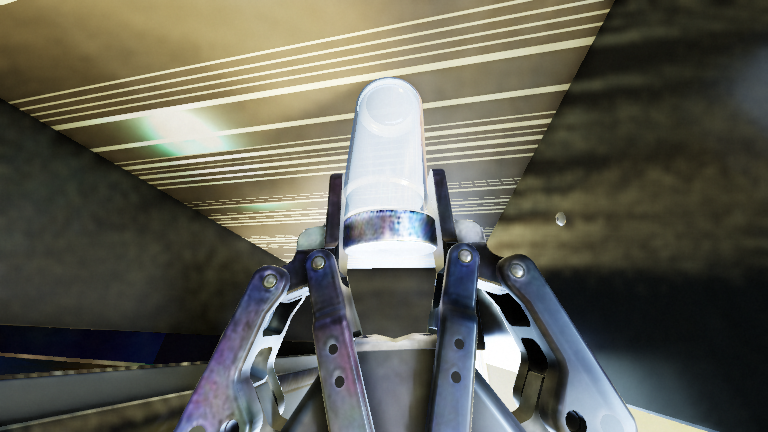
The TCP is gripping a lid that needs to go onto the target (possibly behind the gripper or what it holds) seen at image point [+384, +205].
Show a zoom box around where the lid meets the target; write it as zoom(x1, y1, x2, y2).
zoom(320, 130, 470, 280)
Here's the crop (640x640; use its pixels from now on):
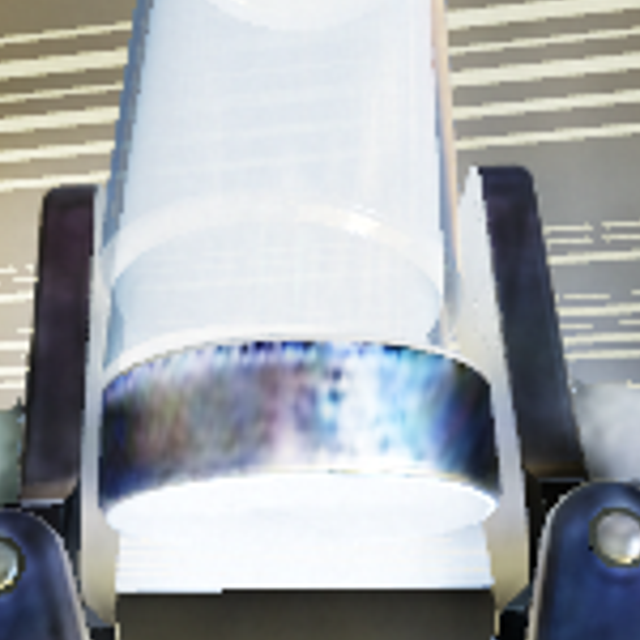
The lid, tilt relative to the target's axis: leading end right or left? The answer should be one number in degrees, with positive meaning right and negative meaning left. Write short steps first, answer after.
Leading end at (294, 400)
10 mm back along its center line: (297, 486)
If it were straight, that would be at (292, 481)
The difference has a component of 6.0 px right
At about 9.01 px/mm, that's 6.0 / 9.01 = 0.7 mm
Its rear end leans asin(0.7 / 10) = 4° that way, so its leading end points left
So: -4
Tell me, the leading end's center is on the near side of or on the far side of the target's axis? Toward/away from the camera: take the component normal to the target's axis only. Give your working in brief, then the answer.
Leading end at (294, 400), target at (276, 323)
Gap along the axis ≈ 8.7 mm
Pushed straight on, it lands at (297, 336)
Its miss has a component of 12.0 px to the far side
Scale that way ≈ 4.39 px/mm
Offset = 12.0 / 4.39 = 2.7 mm
So: far side
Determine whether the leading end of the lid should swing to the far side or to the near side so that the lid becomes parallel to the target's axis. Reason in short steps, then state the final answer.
If it were straight, the lid would be seen about 63° from end-on
It's seen about 73° from end-on
Its rear end leans 73 - 63 = 10° to the far side, so its leading end points to the near side
So: far side
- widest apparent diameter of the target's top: 362 px
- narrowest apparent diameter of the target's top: 190 px
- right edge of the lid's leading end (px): (487, 396)
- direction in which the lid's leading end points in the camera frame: [-0.03, -0.94, 0.33]
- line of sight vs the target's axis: 58°
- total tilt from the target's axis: 11°
